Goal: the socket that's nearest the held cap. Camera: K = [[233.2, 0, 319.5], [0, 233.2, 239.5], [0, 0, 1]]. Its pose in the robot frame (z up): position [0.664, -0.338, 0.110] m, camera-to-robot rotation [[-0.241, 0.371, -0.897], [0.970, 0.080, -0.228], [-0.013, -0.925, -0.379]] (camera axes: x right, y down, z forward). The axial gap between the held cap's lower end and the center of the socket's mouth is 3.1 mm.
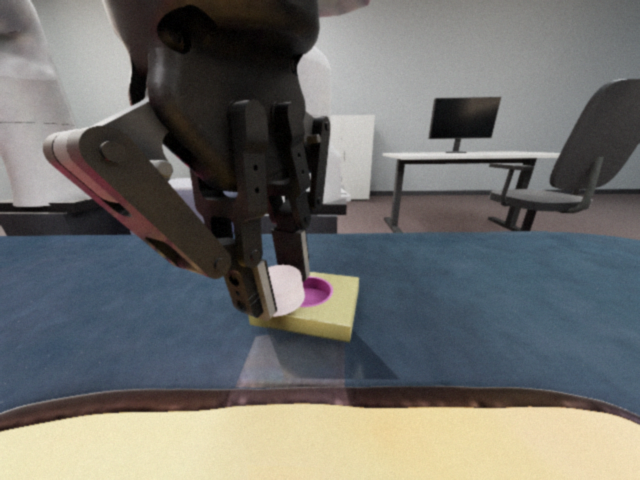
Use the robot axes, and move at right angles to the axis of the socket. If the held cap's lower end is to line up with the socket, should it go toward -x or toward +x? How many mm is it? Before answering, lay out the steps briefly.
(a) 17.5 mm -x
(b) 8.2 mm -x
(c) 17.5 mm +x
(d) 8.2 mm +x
Move to the right ≈ 18.2 mm, along [-0.37, 0.93, 0.00]
Move away from the viewer ≈ 11.6 mm, along [-0.93, -0.37, 0.00]
x: 18.2 × -0.37 + 11.6 × -0.93 = -17.5 mm
Final answer: a
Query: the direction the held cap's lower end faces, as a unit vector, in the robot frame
[-0.08, 0.06, -0.99]
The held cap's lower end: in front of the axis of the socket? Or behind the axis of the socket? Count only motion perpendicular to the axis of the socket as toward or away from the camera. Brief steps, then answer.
Lower end at [280, 298], socket at [306, 290]
Gap along the axis ≈ 3.1 mm
Pushed straight in, it lands at [281, 302]
Its miss has a component of 10.0 px toward the viewer
Scale that way ≈ 0.86 px/mm
Offset = 10.0 / 0.86 = 11.6 mm
Final answer: In front
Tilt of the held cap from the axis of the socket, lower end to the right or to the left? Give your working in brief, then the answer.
Lower end at [280, 298]
10 mm back along its center line: [277, 286]
If it were straight, that would be at [279, 285]
The difference has a component of 1.4 px to the left
At about 1.58 px/mm, that's 1.4 / 1.58 = 0.9 mm
Its tail end leans asin(0.9 / 10) = 5° that way, so its lower end points to the right
Final answer: Right
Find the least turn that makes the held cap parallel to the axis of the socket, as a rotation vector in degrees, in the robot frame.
[-4, -5, 0]
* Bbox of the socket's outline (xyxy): [282, 277, 330, 305]
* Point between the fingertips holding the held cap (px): [277, 285]
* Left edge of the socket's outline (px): [282, 292]
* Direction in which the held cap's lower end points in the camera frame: [0.10, 0.89, 0.44]
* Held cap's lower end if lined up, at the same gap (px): [306, 286]
